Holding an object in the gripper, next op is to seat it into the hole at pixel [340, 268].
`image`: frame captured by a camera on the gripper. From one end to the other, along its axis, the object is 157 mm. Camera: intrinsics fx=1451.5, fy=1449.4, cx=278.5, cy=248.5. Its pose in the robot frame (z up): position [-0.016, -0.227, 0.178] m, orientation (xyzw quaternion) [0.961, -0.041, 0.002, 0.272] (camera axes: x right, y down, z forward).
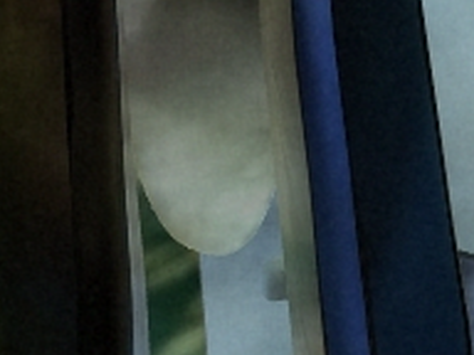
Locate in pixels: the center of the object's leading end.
(223, 249)
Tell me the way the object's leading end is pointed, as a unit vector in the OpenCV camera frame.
[0.01, 0.45, 0.89]
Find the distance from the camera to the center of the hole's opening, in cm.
13.3 cm
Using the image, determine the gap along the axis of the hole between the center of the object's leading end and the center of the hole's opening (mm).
7
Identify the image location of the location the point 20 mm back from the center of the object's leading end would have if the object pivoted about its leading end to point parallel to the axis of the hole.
(185, 133)
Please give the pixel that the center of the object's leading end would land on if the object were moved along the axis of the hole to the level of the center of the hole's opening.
(233, 280)
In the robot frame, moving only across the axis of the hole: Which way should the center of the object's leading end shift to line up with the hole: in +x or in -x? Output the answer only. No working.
+x
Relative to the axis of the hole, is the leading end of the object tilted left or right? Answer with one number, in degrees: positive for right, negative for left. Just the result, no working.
-5
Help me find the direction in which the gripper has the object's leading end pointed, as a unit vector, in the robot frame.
[-0.04, -0.85, -0.52]
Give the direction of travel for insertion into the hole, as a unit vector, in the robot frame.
[0.06, -0.85, -0.53]
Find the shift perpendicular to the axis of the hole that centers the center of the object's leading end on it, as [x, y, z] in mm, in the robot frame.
[9.9, 0.5, 0.2]
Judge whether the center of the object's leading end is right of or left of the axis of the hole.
left
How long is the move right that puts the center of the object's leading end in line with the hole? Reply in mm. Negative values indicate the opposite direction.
10
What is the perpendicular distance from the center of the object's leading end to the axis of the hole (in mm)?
10
